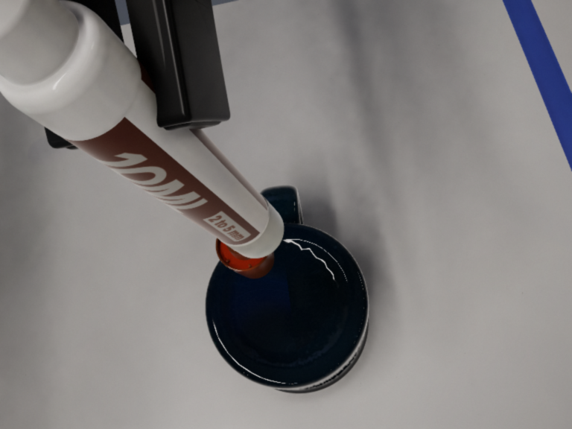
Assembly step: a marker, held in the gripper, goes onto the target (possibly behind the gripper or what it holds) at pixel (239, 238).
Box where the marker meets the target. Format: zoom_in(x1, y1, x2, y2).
zoom_in(170, 170, 290, 290)
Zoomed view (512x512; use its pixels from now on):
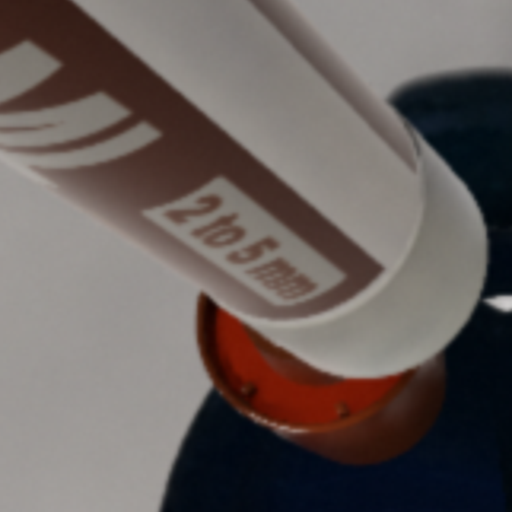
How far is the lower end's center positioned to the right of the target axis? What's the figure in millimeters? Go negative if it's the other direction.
6.1
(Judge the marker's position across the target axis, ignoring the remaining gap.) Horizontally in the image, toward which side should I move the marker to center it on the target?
The left.
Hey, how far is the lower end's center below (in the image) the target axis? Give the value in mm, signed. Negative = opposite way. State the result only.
-1.6
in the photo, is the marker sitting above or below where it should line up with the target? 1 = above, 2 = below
1
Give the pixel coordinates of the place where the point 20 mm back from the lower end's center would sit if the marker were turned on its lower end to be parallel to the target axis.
[322, 171]
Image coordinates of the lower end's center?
[374, 263]
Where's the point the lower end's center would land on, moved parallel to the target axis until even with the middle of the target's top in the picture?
[379, 271]
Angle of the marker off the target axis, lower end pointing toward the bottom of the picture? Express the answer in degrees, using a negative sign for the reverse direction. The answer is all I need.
-1
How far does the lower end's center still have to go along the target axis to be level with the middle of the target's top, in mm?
2.3 mm
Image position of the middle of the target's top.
[299, 294]
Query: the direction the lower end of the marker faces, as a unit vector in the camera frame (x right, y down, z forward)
[0.26, 0.30, 0.92]
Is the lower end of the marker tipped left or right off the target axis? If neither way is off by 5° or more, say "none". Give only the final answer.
Right
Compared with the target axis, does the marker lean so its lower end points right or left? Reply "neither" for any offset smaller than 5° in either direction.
Right
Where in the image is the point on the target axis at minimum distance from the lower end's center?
[293, 285]
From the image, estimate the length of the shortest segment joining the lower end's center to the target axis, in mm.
6.3 mm
